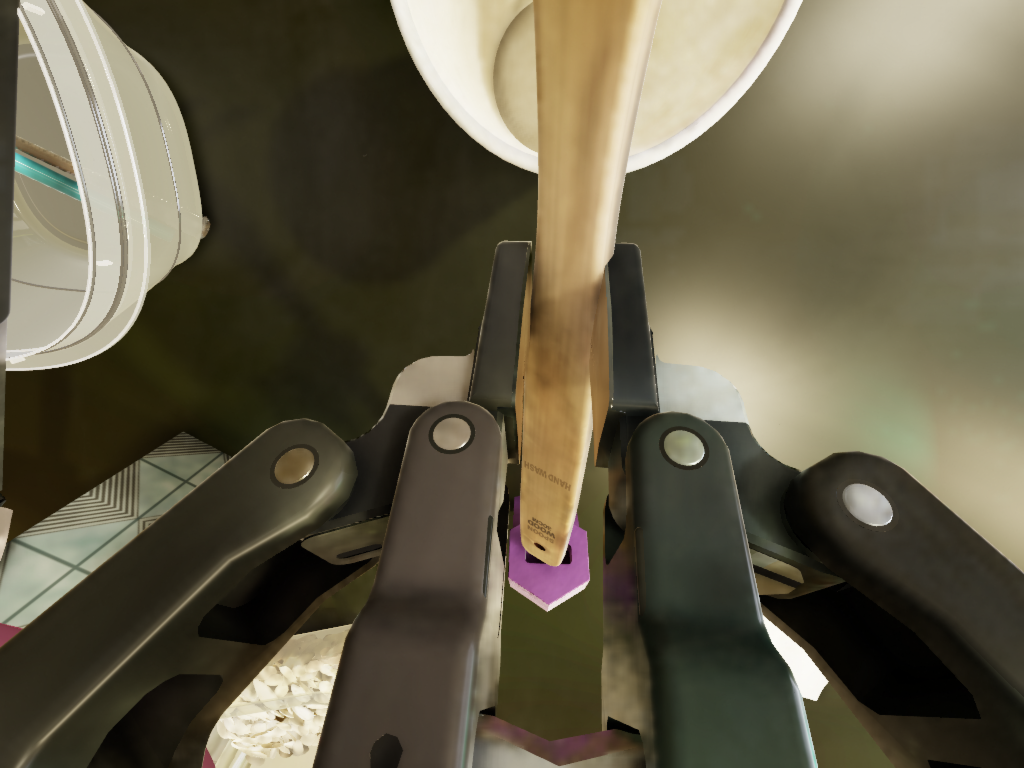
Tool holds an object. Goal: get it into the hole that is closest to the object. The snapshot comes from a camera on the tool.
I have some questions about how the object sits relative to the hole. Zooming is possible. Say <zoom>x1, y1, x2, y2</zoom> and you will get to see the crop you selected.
<zoom>490, 490, 600, 600</zoom>
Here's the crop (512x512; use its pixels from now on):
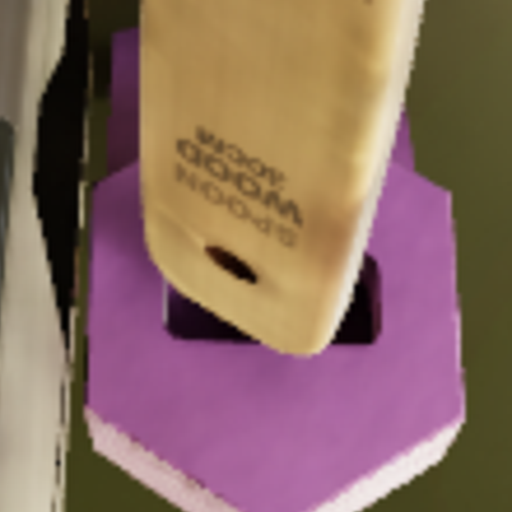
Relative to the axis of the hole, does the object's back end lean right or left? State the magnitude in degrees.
1 degree right
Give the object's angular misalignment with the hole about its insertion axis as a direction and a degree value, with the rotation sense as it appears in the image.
clockwise 29 deg
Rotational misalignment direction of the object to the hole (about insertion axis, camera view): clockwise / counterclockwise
clockwise
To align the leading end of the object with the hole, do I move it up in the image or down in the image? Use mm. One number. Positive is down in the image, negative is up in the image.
-0.1
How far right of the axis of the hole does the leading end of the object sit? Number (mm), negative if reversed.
-3.0
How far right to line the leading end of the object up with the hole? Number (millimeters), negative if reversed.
3.0
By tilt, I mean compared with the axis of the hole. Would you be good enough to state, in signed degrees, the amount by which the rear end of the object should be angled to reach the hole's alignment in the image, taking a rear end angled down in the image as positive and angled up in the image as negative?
+4°
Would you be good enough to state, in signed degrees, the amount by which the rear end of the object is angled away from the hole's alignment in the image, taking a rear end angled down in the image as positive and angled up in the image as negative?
-4°
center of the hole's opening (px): [271, 296]
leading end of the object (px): [244, 294]
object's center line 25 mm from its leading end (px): [251, 215]
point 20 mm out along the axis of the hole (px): [277, 249]
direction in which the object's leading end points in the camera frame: [0.03, 0.62, 0.78]
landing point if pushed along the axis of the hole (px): [244, 297]
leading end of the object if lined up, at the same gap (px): [272, 293]
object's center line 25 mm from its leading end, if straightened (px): [249, 234]
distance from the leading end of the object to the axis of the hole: 3.0 mm
